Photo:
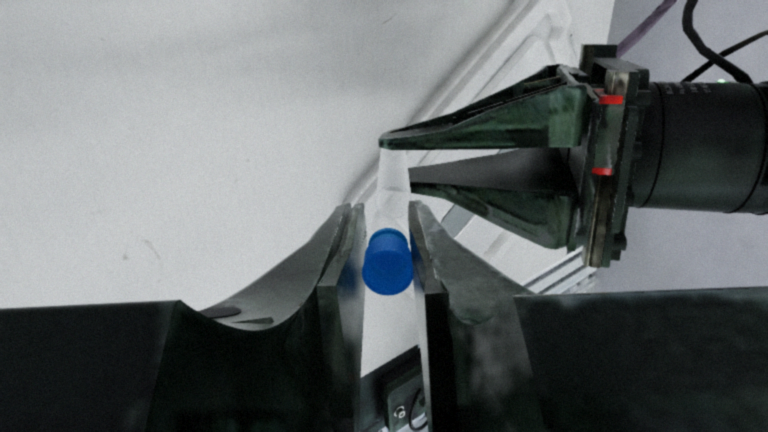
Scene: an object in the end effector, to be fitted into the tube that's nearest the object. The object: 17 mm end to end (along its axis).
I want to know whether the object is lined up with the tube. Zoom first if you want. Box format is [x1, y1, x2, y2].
[330, 150, 470, 290]
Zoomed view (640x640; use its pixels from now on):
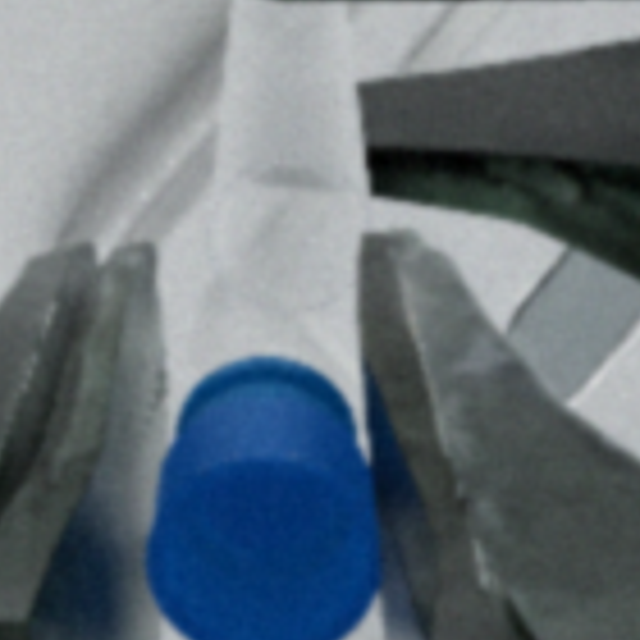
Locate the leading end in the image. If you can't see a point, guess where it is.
[266, 428]
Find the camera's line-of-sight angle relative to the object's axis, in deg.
26°
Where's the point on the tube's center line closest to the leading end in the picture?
[293, 398]
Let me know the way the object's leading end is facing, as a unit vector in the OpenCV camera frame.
[0.01, -0.39, 0.92]
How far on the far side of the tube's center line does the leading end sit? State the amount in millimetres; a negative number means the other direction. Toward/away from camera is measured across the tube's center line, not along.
2.0
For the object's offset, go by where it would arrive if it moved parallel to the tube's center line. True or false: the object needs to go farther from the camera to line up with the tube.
False
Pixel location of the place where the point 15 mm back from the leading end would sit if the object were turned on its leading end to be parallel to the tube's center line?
[264, 542]
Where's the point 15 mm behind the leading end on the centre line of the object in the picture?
[264, 549]
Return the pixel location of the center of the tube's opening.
[291, 237]
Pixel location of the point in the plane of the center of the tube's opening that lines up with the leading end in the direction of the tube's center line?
[268, 263]
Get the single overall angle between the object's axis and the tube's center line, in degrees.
2°
